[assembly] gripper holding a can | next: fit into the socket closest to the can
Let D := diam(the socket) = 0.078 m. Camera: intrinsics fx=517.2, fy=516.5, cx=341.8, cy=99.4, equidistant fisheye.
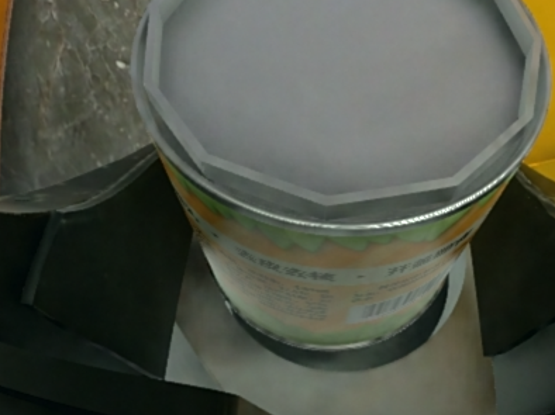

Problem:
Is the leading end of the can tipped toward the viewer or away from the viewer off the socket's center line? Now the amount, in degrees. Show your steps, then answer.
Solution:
If it were straight, the can would be seen about 24° from end-on
It's seen about 24° from end-on
Its rear end leans 24 - 24 = 0°
Answer: 0°

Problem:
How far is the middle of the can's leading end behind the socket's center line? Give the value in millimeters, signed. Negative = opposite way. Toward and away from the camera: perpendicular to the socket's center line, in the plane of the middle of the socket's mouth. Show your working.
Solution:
Leading end at (329, 227), socket at (341, 246)
Gap along the axis ≈ 2.8 mm
Pushed straight in, it lands at (329, 230)
Its miss has a component of 13.9 px away from the viewer
Scale that way ≈ 2.95 px/mm
Offset = 13.9 / 2.95 = 4.7 mm
Answer: 4.7

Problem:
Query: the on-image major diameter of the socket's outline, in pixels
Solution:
252

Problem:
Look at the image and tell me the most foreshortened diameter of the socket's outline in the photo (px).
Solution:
230

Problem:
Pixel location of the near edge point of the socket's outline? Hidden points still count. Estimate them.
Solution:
(328, 371)

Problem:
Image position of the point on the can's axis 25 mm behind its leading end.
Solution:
(332, 188)

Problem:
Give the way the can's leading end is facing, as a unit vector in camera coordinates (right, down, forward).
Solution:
[-0.05, 0.62, 0.78]

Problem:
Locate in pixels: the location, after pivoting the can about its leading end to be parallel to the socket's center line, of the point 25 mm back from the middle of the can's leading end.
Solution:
(332, 188)

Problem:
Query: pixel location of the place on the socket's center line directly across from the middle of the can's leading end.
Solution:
(341, 242)
